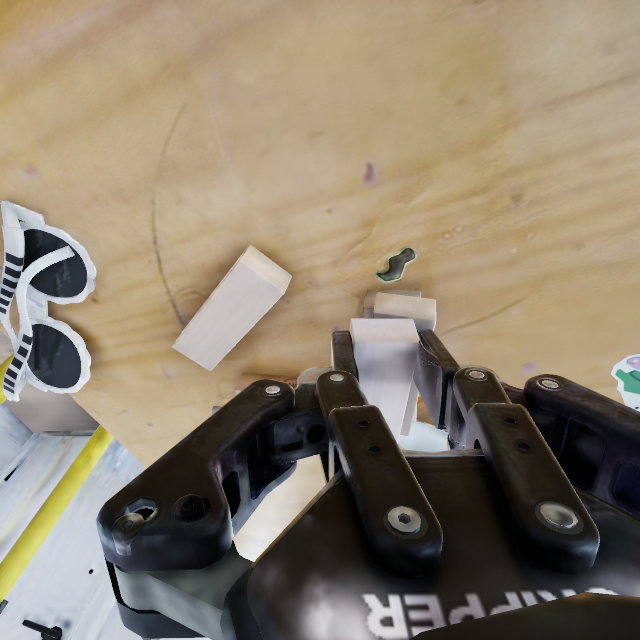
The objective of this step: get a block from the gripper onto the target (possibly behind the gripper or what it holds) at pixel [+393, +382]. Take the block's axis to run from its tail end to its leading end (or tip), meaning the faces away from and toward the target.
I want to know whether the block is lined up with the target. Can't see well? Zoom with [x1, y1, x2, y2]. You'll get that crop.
[230, 230, 470, 470]
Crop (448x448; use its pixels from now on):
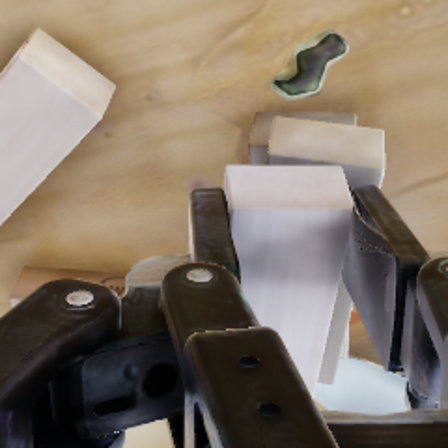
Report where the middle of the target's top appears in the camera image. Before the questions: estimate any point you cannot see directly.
(304,284)
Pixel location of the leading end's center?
(265,291)
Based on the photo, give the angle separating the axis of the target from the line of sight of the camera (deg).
47°
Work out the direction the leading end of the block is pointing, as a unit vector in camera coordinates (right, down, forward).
[-0.03, -0.61, 0.79]
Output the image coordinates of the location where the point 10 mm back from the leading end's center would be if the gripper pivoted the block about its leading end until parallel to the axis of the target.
(260,323)
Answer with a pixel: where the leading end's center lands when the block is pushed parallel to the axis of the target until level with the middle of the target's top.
(267,277)
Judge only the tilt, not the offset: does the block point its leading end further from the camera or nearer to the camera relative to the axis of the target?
Further
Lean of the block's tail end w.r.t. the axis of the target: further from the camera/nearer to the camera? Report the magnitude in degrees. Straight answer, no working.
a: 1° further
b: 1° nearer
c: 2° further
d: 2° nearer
d
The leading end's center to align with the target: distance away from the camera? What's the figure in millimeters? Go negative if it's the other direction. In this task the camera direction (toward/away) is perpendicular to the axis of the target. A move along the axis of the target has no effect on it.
0
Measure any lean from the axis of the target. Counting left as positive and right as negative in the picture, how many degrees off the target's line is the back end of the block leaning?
-13°
